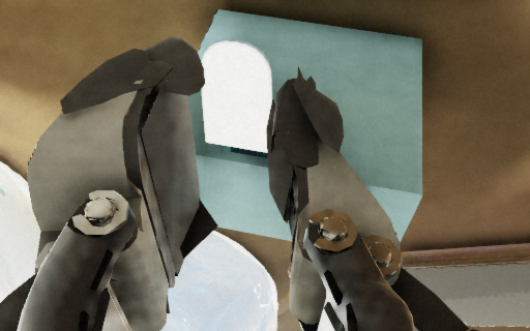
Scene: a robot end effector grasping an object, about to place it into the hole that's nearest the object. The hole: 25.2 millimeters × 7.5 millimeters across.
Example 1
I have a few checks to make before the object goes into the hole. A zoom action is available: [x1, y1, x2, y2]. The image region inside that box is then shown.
[100, 0, 350, 250]
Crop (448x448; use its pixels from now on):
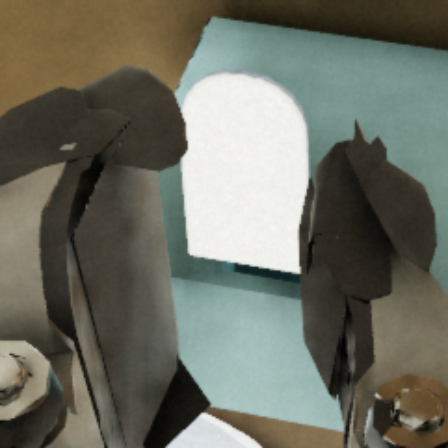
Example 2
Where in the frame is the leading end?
[247, 261]
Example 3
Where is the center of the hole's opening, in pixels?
[299, 265]
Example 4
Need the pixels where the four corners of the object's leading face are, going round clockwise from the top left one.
[191, 247], [307, 267], [304, 275], [188, 255]
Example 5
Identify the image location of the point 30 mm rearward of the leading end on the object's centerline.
[244, 115]
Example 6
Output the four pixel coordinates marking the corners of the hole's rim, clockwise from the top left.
[230, 237], [377, 262], [371, 295], [219, 269]
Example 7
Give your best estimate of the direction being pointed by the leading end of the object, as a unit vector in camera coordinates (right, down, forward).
[-0.03, 0.64, 0.77]
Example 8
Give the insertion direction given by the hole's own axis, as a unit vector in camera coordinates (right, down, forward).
[-0.03, 0.63, 0.78]
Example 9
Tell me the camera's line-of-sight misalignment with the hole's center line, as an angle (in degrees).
41°
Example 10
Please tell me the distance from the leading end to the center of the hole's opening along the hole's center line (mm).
1.6 mm
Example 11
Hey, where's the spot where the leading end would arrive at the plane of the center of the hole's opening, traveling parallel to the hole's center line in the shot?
[247, 268]
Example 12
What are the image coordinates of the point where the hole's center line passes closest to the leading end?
[299, 259]
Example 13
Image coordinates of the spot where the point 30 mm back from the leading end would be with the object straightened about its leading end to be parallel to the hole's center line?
[245, 117]
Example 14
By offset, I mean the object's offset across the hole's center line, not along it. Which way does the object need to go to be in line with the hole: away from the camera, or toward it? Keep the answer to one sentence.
It needs to go away from the camera.
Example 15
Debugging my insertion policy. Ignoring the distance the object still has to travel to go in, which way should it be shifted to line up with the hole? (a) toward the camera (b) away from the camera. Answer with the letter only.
b
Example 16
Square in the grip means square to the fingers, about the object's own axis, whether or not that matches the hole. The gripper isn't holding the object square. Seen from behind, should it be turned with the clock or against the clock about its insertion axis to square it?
It should be turned against the clock.
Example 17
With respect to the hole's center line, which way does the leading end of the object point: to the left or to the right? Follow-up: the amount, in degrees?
0°
